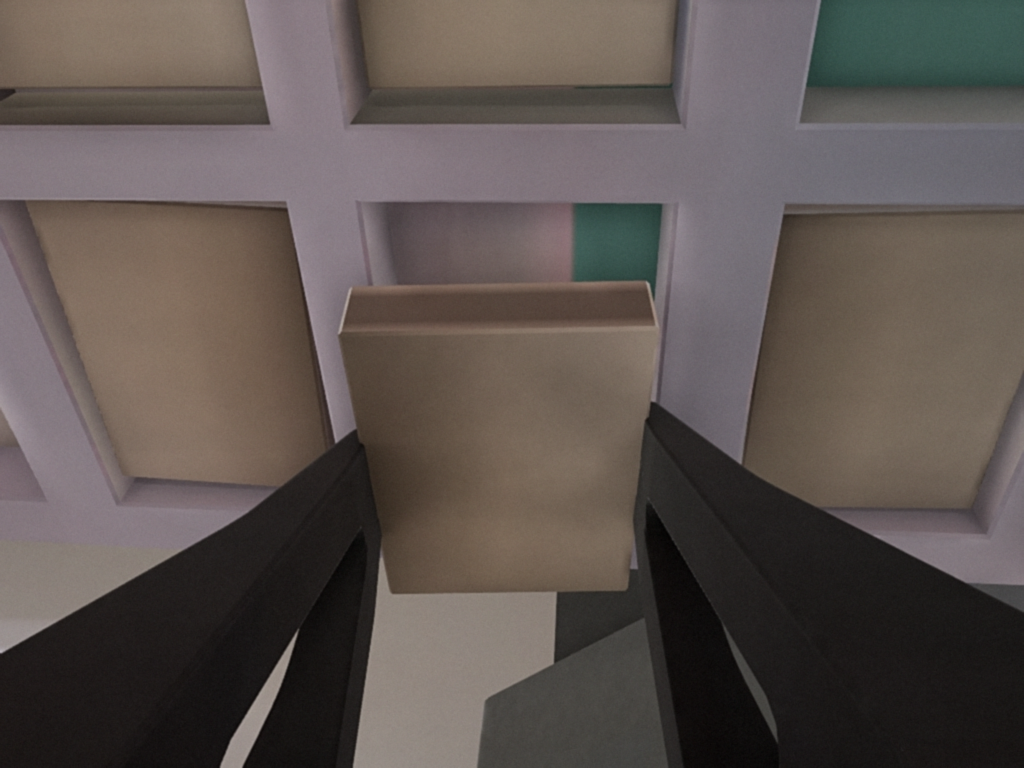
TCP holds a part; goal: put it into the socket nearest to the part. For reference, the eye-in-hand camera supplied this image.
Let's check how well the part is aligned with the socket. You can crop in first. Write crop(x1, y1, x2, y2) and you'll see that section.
crop(250, 90, 830, 670)
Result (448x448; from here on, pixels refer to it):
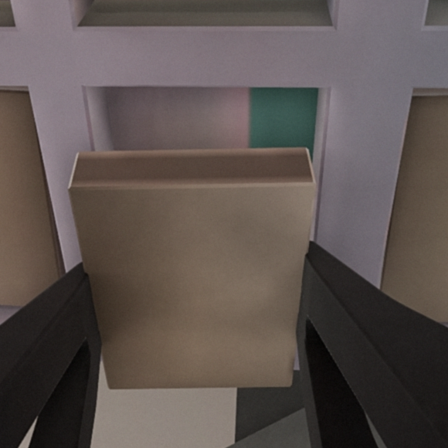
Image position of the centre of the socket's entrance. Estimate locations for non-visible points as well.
(208, 225)
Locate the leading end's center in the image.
(196, 263)
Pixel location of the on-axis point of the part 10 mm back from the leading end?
(196, 303)
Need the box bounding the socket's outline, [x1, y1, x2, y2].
[83, 86, 329, 334]
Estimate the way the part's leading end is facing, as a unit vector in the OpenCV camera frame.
[0.00, -0.66, 0.75]
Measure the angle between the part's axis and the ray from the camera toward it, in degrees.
45
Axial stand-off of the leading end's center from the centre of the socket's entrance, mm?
4.8 mm
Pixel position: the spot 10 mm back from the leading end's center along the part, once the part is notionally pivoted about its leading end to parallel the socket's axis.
(191, 299)
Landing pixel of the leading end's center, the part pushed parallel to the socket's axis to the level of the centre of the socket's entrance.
(198, 247)
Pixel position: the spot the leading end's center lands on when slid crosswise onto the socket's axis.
(206, 241)
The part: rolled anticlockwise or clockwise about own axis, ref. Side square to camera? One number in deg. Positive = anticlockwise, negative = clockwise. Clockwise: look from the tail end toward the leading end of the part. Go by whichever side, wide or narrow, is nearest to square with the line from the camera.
2
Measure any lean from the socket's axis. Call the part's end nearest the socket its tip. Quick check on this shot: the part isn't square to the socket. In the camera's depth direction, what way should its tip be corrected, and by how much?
Away from the camera, 4°
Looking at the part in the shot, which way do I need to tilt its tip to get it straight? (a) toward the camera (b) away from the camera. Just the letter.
b
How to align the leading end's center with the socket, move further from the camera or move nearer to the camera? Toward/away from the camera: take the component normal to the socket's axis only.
nearer
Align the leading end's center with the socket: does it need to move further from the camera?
no
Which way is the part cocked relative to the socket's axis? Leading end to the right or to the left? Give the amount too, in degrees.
5° left
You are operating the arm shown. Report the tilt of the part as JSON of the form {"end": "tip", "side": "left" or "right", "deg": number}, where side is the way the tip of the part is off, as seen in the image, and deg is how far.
{"end": "tip", "side": "left", "deg": 5}
